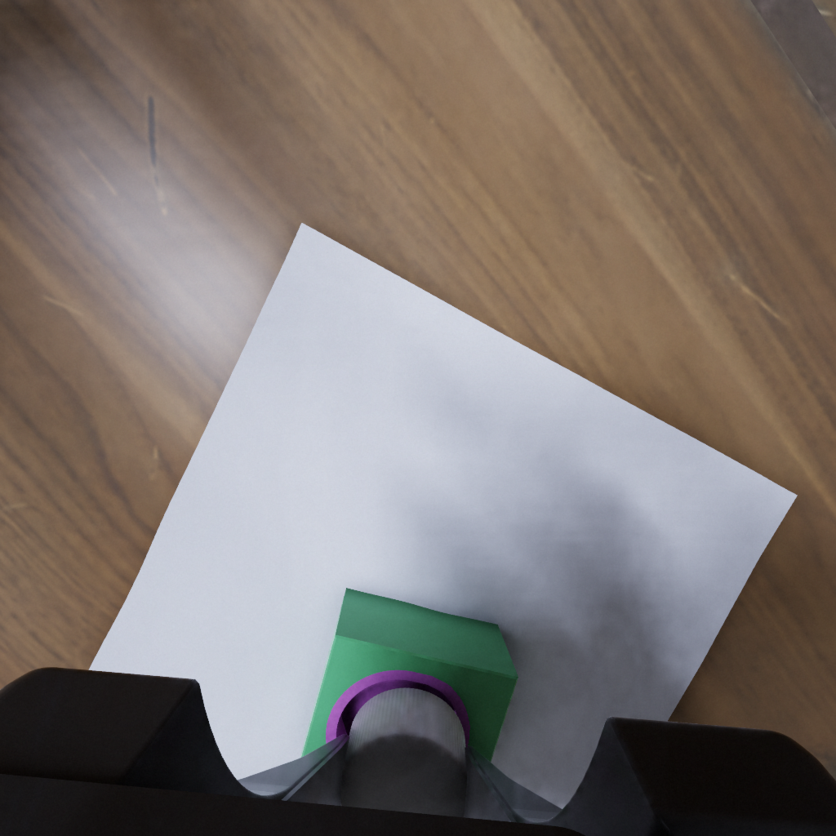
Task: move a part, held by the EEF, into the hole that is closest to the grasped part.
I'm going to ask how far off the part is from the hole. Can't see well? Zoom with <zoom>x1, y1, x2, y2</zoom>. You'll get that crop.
<zoom>250, 586, 500, 836</zoom>
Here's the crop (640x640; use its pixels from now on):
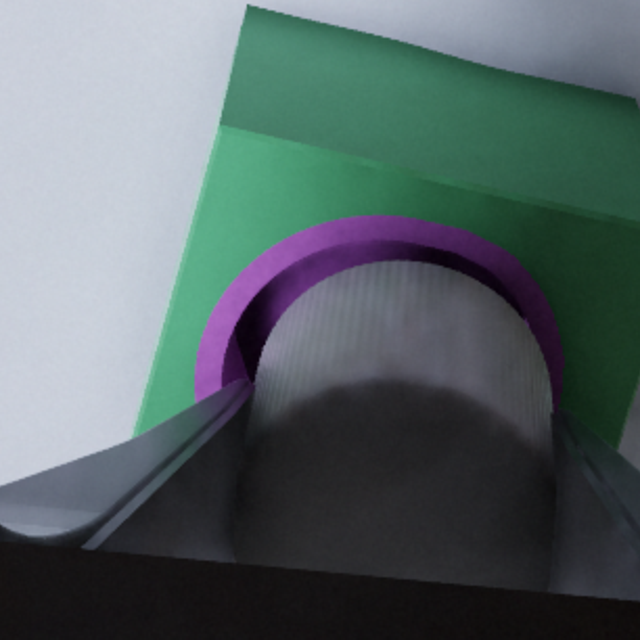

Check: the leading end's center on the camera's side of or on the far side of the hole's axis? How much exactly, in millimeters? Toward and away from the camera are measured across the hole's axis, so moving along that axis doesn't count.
Far side, 0.4 mm

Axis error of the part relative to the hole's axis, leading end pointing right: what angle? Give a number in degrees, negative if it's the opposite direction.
5

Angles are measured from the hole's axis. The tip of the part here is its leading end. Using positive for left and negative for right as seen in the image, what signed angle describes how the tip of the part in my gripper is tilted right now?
-5°

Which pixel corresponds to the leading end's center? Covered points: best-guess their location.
(409, 396)

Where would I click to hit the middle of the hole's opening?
(380, 383)

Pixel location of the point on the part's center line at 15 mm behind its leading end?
(402, 511)

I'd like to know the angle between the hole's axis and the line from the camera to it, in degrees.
43 degrees

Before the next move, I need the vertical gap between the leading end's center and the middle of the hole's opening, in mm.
1.7 mm

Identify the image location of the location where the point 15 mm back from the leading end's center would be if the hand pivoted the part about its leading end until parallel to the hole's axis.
(413, 511)

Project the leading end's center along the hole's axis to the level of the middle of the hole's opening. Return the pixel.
(408, 385)

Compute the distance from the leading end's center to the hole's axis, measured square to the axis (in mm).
3.6 mm
